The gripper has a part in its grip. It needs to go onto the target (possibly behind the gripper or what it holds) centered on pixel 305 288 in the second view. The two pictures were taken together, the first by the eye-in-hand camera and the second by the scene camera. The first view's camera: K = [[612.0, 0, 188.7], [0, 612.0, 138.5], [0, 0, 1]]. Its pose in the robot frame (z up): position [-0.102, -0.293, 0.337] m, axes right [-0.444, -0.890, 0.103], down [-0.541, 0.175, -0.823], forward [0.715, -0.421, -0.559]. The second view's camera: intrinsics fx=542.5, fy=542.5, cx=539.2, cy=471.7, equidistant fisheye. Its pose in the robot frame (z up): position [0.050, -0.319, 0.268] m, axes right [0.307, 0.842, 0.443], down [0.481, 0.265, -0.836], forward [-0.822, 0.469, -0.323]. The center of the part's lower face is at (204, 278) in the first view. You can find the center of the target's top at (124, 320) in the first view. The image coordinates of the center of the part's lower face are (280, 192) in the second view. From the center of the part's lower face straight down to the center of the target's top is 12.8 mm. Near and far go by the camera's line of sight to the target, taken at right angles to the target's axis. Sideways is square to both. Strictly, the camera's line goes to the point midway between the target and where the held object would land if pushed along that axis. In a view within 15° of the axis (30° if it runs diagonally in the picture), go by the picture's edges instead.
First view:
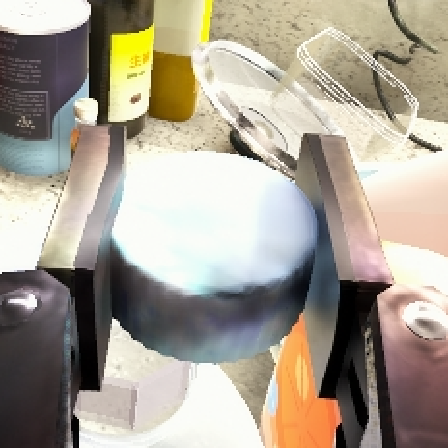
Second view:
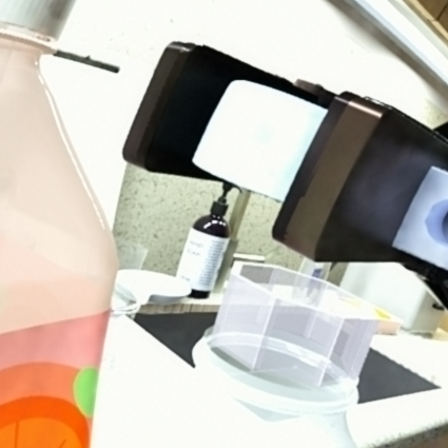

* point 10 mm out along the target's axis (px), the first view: (127, 280)
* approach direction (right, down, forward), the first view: [-0.10, 0.82, 0.56]
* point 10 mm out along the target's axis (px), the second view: (328, 230)
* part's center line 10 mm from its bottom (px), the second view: (306, 138)
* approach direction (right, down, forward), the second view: [-0.44, 0.84, 0.32]
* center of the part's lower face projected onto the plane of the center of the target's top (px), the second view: (253, 263)
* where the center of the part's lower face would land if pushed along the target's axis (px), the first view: (195, 330)

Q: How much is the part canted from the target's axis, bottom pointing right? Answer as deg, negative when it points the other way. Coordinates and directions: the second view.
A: -3

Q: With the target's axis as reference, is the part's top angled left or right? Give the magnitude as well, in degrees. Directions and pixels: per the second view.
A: 3 deg right

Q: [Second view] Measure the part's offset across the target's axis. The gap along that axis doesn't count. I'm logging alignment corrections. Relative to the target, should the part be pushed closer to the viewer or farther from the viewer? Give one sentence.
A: It should be pushed closer to the viewer.

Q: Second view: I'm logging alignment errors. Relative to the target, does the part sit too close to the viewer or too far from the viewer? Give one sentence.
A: It sits too far from the viewer.

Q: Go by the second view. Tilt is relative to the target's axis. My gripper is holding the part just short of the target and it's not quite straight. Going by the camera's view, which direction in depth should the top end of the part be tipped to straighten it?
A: Away from the camera

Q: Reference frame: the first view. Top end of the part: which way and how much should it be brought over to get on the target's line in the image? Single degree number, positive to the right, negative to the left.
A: 3°

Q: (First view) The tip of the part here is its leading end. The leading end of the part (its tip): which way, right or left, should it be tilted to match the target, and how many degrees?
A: Left, 3°
